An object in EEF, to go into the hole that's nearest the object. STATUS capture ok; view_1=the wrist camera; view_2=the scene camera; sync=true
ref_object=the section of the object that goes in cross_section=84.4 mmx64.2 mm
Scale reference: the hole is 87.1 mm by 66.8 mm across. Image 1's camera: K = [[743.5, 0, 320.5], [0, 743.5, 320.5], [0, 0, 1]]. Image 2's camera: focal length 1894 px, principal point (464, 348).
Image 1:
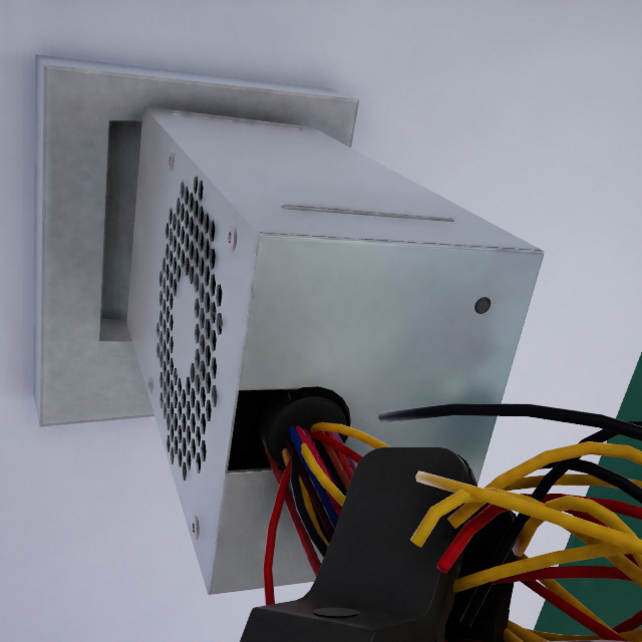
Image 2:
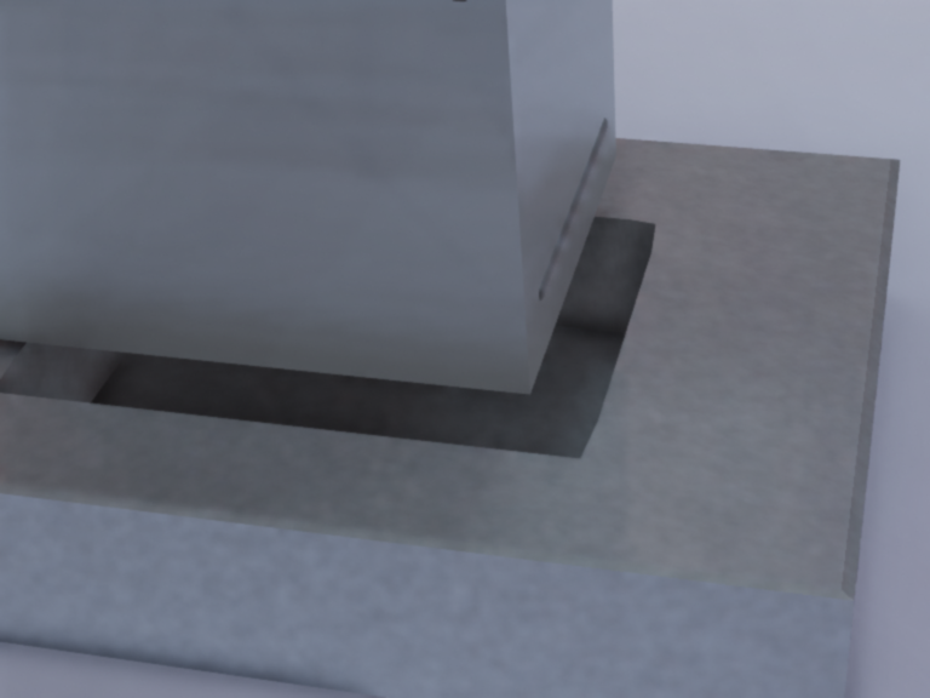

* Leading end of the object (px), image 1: (218, 225)
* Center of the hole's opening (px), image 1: (191, 238)
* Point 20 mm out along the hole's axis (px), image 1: (206, 256)
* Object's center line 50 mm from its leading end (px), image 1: (252, 269)
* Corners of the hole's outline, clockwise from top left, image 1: (109, 118), (285, 133), (257, 335), (99, 342)
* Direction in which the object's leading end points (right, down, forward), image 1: [-0.34, -0.40, 0.85]
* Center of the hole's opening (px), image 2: (345, 301)
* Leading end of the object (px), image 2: (316, 243)
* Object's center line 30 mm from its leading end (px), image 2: (292, 72)
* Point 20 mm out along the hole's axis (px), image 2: (335, 184)
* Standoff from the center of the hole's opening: 4.7 mm
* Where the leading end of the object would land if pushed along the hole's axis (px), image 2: (318, 269)
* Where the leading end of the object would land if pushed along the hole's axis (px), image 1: (214, 222)

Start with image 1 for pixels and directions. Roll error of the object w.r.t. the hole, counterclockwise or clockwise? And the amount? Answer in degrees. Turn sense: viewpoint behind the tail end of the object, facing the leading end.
Clockwise, 1°

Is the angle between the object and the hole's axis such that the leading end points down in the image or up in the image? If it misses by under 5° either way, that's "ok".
ok

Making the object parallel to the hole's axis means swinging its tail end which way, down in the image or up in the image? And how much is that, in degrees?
Down, 2°

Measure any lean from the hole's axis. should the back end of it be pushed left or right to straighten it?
right

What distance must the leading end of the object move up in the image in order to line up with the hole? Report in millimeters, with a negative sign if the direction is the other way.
-5.4

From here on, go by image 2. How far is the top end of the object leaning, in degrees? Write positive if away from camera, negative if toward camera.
-4°

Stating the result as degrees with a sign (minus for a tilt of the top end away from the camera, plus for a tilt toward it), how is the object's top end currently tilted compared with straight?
+4°
